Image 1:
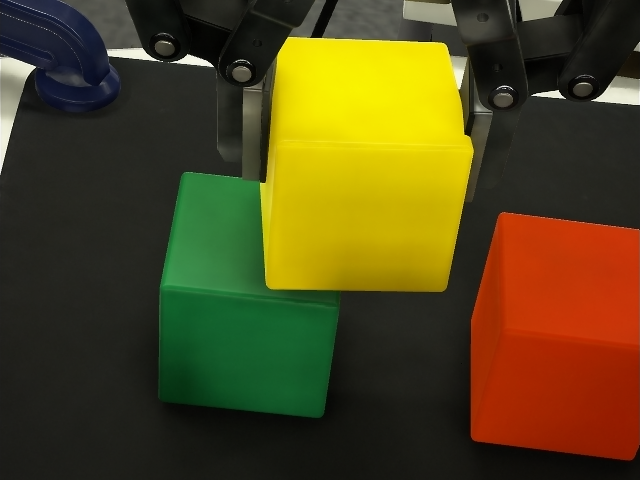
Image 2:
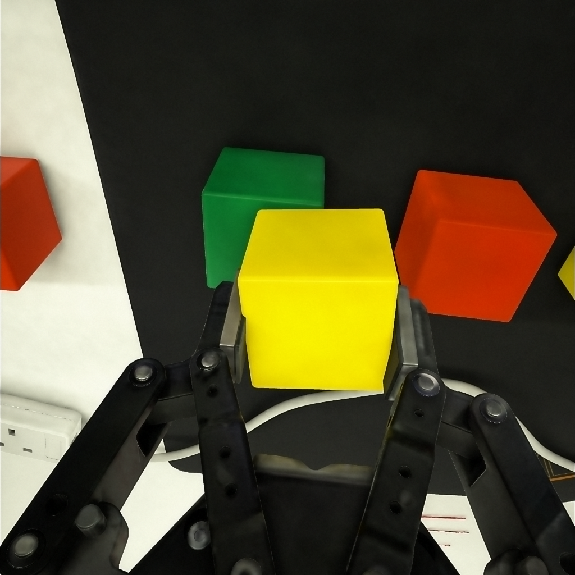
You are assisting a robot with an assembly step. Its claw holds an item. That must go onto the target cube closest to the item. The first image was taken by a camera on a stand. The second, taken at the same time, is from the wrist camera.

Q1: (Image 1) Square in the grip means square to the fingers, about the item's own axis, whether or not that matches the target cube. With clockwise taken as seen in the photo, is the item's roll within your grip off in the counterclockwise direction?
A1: Yes

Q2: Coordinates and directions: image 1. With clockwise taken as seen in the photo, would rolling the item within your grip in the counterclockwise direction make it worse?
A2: Yes

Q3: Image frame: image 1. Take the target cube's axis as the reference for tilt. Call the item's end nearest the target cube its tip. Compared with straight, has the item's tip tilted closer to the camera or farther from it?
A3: Closer to the camera.

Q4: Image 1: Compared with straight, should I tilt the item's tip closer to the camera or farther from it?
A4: Farther from the camera.

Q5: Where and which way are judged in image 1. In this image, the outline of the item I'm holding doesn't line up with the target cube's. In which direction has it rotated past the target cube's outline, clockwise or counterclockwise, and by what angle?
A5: Counterclockwise, 7°.

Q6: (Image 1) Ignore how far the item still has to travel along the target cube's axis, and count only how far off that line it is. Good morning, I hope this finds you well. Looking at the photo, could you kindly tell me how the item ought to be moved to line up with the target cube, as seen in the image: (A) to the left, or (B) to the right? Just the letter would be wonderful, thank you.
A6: A

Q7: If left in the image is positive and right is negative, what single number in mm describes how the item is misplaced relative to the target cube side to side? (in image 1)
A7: -26 mm
